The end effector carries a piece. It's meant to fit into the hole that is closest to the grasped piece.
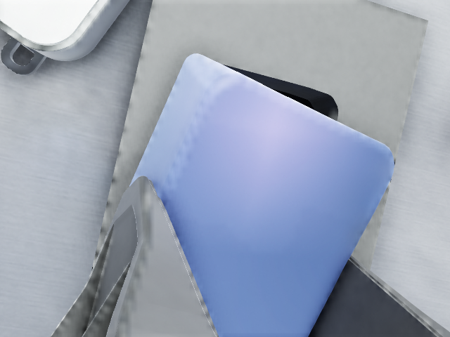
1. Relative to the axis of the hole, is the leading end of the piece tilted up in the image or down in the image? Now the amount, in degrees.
up, 14°

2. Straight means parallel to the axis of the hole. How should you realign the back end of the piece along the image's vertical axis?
Tilt it up

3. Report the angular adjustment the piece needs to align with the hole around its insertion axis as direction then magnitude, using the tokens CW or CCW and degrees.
CCW 9

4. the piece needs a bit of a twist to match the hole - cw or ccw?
ccw

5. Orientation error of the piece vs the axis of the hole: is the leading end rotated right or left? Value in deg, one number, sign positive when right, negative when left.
-8

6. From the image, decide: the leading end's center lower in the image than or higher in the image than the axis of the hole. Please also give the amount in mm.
lower, 2.8 mm
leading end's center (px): [218, 192]
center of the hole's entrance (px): [242, 180]
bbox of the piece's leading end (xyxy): [90, 47, 334, 308]
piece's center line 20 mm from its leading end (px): [241, 216]
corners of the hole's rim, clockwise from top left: [183, 52], [342, 96], [296, 297], [134, 270]
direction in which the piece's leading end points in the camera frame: [-0.34, -0.29, 0.89]
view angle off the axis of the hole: 15°
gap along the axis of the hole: 11.6 mm
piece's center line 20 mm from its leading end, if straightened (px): [232, 200]
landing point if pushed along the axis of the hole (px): [211, 189]
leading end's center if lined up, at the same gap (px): [251, 183]
